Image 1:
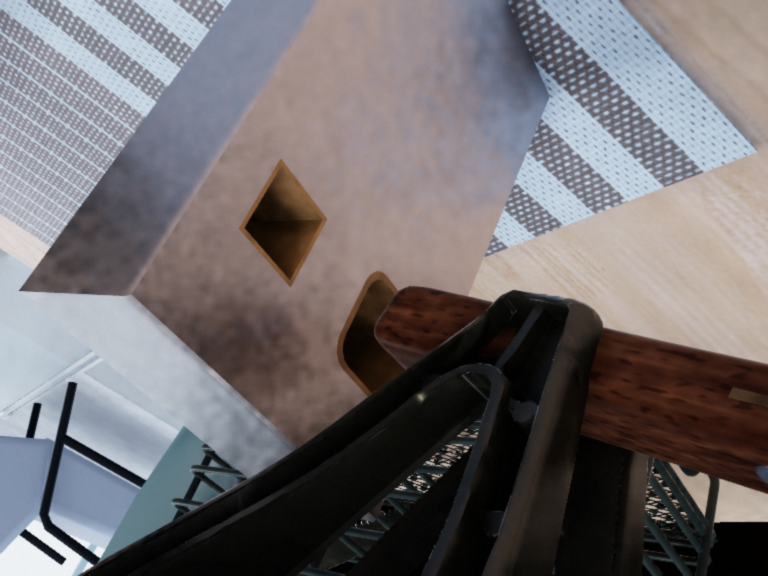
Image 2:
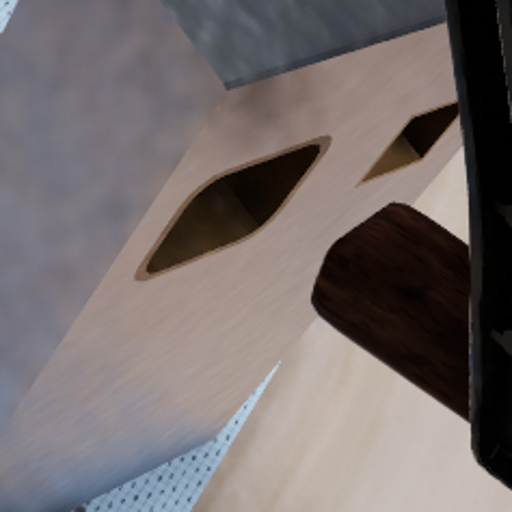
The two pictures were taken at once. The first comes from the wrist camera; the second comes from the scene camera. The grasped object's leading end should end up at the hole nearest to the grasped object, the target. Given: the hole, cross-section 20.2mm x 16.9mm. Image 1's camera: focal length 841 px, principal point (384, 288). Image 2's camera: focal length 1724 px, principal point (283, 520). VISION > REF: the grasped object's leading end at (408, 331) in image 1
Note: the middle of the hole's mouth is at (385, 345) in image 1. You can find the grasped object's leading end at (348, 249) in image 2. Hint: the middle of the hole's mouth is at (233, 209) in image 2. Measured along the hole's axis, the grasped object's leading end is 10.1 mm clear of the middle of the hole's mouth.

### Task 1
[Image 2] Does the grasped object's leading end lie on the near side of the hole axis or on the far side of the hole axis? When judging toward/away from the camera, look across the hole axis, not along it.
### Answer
far side

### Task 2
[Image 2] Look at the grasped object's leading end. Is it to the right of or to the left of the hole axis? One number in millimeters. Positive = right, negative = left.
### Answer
7.2

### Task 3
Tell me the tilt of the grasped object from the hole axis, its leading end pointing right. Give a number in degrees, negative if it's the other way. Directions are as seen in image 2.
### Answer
-16.5

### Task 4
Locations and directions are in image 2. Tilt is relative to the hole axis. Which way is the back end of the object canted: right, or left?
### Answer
It's canted right.

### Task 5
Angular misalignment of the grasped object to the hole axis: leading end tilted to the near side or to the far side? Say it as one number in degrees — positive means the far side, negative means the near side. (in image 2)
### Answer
3.9

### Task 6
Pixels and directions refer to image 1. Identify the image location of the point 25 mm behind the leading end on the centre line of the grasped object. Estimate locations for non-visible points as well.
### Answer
(525, 364)

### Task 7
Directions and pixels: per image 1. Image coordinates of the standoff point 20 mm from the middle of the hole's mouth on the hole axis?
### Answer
(487, 353)

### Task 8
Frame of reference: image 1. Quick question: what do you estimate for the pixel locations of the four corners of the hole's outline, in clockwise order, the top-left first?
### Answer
(376, 270), (427, 338), (393, 417), (336, 353)

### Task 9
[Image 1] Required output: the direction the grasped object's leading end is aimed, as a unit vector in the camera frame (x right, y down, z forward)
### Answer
[-0.61, -0.13, 0.78]

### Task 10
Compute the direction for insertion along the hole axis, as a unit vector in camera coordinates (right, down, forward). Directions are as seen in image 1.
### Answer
[-0.80, -0.02, 0.59]

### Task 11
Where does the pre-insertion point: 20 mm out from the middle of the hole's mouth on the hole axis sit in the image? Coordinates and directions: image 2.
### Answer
(343, 354)

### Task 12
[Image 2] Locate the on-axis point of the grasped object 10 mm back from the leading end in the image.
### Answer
(421, 300)

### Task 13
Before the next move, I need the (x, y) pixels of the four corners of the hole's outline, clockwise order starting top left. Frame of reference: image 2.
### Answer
(201, 183), (332, 136), (261, 231), (134, 281)

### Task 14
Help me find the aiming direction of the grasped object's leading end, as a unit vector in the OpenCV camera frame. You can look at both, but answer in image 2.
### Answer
[-0.78, -0.59, 0.23]

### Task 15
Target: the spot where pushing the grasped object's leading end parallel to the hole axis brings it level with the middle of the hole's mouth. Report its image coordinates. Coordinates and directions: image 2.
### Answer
(293, 177)

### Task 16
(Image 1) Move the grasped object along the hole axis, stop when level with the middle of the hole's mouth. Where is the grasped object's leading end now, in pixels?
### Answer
(357, 328)
